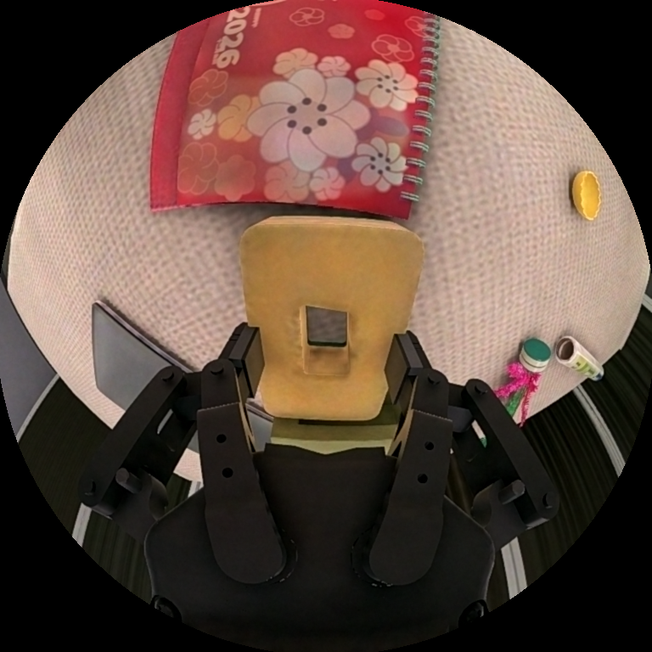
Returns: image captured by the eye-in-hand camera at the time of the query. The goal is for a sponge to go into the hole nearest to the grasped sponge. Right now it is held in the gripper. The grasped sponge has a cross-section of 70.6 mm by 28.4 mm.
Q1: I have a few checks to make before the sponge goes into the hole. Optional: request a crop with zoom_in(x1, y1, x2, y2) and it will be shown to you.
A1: zoom_in(170, 170, 510, 510)
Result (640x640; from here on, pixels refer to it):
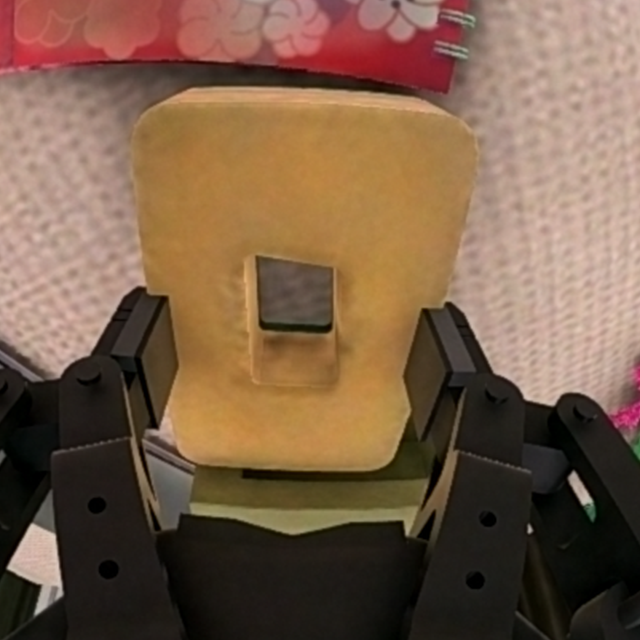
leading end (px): [285, 438]
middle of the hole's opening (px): [344, 445]
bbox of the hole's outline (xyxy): [238, 409, 448, 478]
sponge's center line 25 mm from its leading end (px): [288, 390]
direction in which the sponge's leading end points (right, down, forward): [-0.05, 0.83, 0.55]
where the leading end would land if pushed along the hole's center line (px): [285, 440]
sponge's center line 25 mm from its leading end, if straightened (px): [290, 391]
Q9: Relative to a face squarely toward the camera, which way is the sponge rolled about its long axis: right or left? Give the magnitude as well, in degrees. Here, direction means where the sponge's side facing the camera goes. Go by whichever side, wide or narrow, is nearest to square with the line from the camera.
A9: 1 degree right
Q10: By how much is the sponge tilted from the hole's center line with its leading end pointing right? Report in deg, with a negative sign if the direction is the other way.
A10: +2
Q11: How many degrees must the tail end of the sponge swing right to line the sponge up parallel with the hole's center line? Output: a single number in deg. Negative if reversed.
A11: +2
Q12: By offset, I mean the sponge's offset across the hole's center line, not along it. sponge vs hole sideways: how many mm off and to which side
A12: 21.0 mm, left
